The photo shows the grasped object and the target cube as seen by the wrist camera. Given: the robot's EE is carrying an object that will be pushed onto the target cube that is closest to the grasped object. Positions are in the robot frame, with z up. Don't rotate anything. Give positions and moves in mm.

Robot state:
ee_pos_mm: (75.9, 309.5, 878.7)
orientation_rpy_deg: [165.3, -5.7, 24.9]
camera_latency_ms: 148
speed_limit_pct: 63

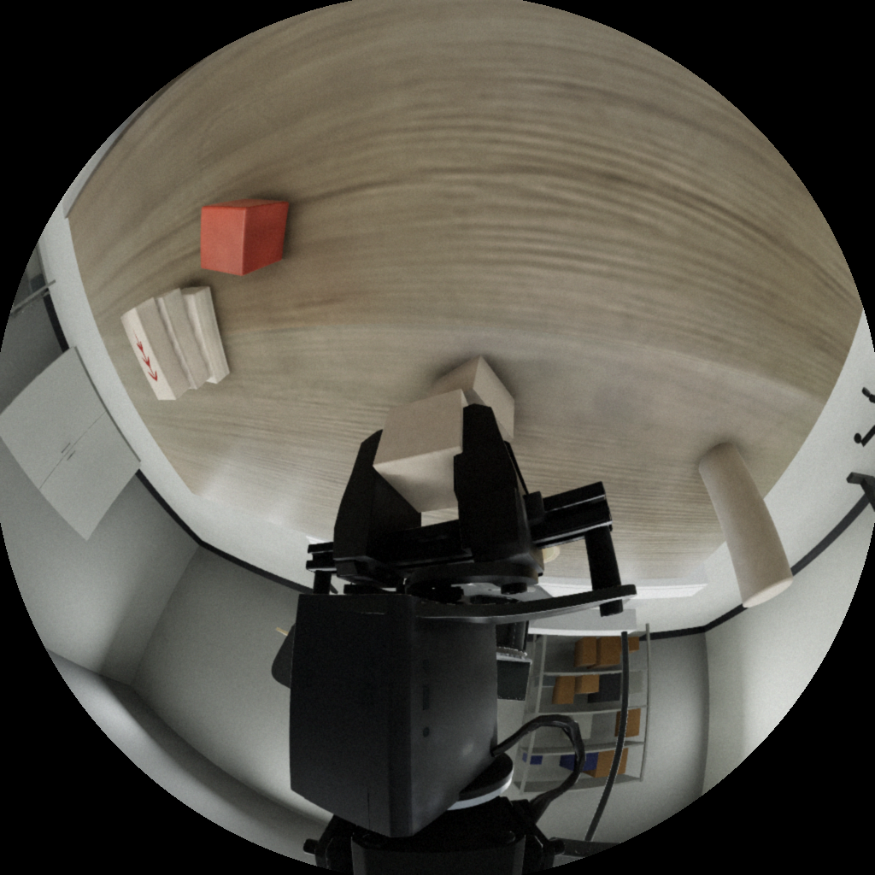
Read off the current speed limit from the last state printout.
63%

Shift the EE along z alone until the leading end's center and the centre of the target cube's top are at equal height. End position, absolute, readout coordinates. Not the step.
(75.9, 309.5, 873.8)
